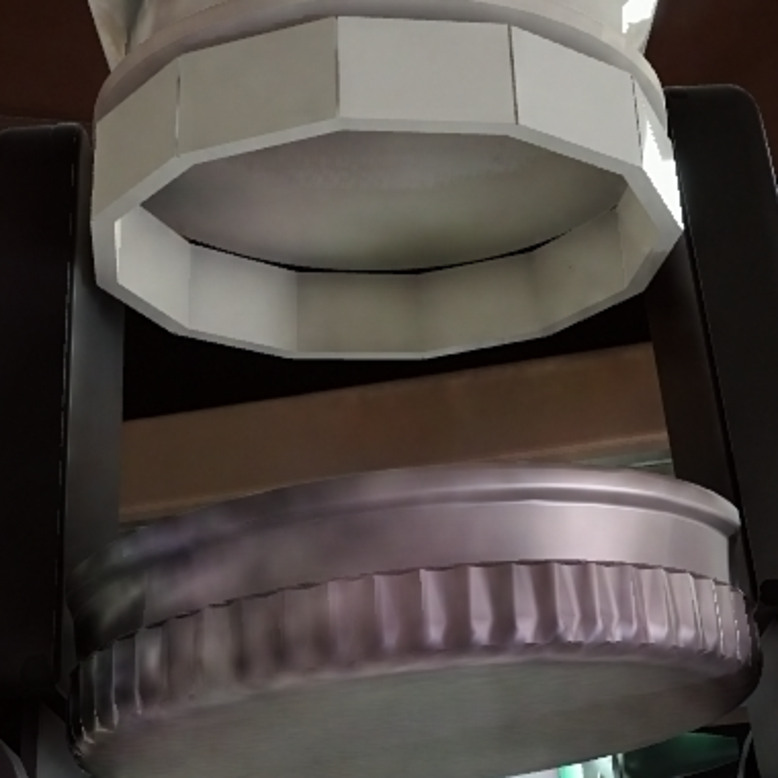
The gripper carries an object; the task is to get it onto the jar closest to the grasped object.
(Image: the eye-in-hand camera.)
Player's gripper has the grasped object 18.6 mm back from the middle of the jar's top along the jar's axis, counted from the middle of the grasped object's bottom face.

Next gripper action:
Tilt the object's rear end 3 degrees left and 2 degrees to the far side, pivoting on its leading end. Shift the object 9 mm to the near side. Then push it straight on.
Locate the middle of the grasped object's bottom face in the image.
(408, 574)
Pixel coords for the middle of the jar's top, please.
(388, 258)
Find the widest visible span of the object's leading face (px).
693
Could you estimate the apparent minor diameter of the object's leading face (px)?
188
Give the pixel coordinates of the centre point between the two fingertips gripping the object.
(380, 145)
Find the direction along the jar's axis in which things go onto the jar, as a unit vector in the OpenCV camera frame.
[-0.06, -0.88, 0.47]
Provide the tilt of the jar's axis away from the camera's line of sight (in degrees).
66
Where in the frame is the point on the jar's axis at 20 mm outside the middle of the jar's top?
(399, 564)
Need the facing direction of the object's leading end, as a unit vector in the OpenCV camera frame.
[-0.12, -0.86, 0.49]
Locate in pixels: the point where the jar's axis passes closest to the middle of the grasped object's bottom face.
(398, 540)
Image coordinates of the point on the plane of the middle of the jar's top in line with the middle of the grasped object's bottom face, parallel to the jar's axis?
(398, 309)
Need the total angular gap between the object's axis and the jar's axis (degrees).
4
